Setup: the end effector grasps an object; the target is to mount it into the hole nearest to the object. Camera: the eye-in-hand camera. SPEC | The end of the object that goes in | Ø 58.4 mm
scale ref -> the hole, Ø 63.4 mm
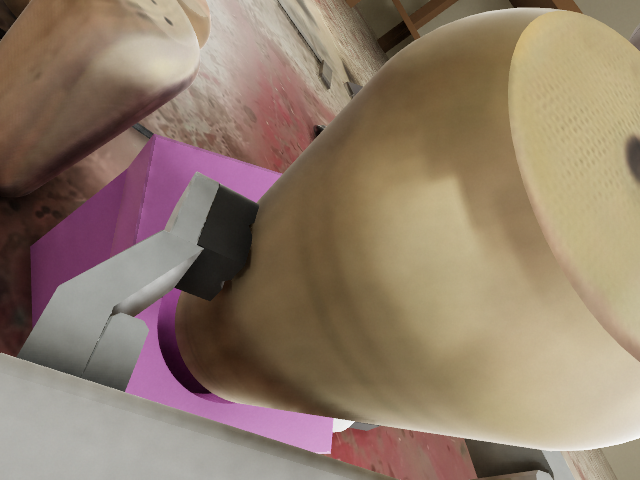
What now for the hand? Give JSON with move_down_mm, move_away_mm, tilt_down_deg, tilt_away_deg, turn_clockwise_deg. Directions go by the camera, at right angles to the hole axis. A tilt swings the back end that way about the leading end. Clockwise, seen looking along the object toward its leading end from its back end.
{"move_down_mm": 0.4, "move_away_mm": 3.7, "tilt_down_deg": 8, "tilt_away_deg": 4, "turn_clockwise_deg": 0}
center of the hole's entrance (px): (238, 322)
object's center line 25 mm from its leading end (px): (284, 311)
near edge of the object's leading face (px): (174, 320)
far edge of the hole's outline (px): (305, 324)
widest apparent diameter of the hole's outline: 159 px
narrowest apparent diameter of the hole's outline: 147 px
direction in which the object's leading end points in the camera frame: [-0.48, 0.28, 0.83]
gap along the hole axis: 23.7 mm
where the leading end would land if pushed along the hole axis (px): (229, 321)
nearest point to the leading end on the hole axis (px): (264, 323)
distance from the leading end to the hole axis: 3.7 mm
